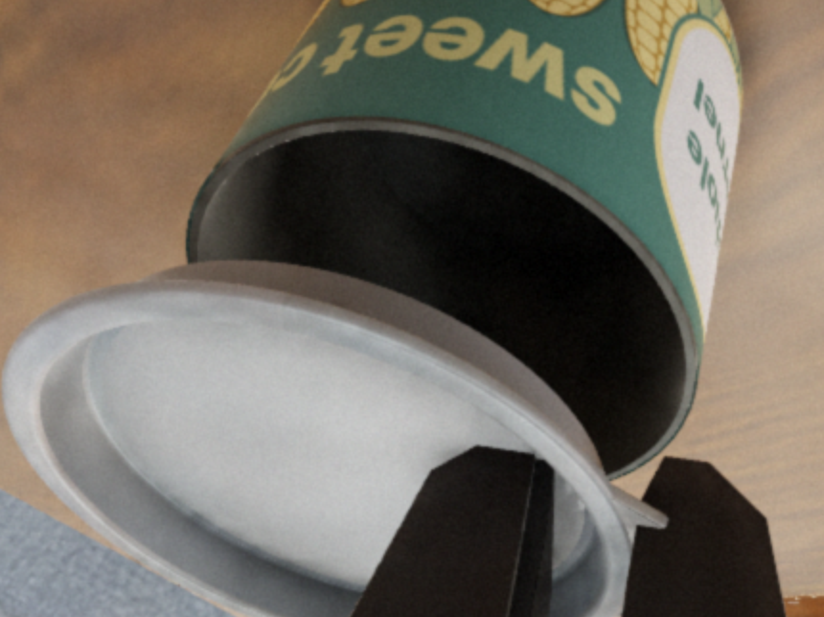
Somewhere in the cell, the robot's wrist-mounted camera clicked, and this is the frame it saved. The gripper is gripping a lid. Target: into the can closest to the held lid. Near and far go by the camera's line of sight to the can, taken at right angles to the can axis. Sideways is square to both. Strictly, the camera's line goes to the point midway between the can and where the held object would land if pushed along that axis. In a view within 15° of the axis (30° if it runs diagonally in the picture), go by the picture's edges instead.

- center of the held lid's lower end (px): (352, 466)
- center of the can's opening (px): (441, 349)
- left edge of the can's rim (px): (197, 247)
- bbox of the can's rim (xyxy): [199, 131, 685, 485]
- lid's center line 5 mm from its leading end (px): (338, 502)
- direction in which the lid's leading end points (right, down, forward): [0.19, -0.81, 0.56]
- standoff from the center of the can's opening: 20 mm
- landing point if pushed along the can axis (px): (406, 335)

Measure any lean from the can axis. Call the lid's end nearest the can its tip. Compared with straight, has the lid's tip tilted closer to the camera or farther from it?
Farther from the camera.

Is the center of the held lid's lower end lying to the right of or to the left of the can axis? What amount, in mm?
5 mm left

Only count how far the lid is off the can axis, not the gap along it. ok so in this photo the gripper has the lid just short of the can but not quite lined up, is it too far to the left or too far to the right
too far to the left
